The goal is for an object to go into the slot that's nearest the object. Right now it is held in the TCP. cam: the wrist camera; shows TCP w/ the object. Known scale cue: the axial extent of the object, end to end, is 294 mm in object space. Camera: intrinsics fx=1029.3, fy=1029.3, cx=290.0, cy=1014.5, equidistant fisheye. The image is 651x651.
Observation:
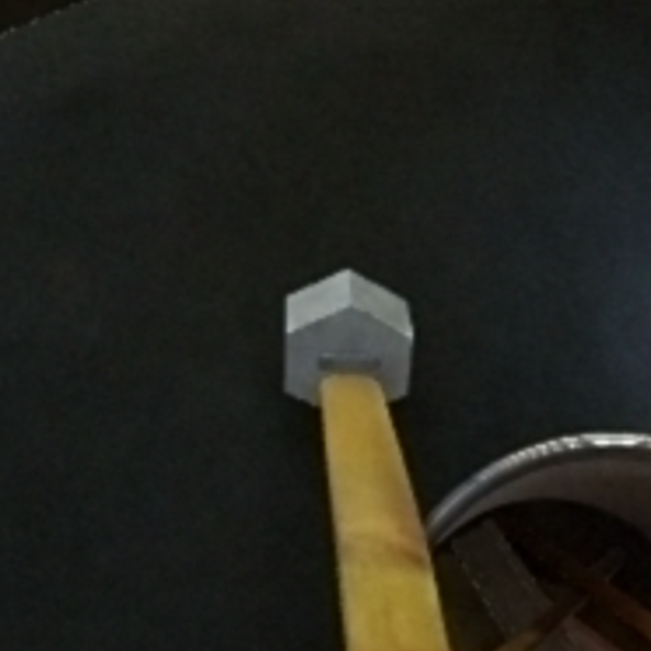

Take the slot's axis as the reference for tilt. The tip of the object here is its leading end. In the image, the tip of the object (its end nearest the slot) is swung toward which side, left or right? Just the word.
left

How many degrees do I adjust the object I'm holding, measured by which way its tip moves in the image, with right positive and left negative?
2°

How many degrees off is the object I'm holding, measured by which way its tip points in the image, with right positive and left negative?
-2°

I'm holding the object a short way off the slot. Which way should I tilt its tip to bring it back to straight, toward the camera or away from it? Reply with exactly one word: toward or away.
toward
